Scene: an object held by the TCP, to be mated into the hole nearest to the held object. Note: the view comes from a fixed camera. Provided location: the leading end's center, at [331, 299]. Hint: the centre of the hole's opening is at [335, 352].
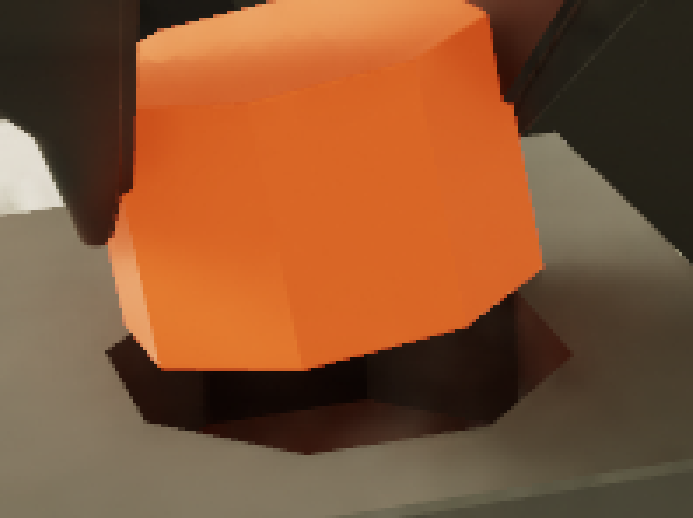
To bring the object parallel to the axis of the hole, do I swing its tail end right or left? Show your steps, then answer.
Leading end at [331, 299]
10 mm back along its center line: [305, 172]
If it were straight, that would be at [324, 174]
The difference has a component of 19.1 px left
At about 13.69 px/mm, that's 19.1 / 13.69 = 1.4 mm
Its tail end leans asin(1.4 / 10) = 8° that way, so its leading end points right
So: Right
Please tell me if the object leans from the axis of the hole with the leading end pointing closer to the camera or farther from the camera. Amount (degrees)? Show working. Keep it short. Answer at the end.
If it were straight, the object would be seen about 67° from end-on
It's seen about 73° from end-on
Its tail end leans 73 - 67 = 6° farther from the camera, so its leading end points closer to the camera
So: Closer, 6 deg
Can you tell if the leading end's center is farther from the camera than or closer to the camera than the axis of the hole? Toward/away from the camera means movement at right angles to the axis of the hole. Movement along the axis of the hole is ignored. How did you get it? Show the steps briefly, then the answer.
Leading end at [331, 299], hole at [335, 352]
Gap along the axis ≈ 3.7 mm
Pushed straight in, it lands at [334, 344]
Its miss has a component of 8.2 px farther from the camera
Scale that way ≈ 5.45 px/mm
Offset = 8.2 / 5.45 = 1.5 mm
So: Farther
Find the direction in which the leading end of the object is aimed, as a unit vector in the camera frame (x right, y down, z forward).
[0.22, 0.94, 0.25]
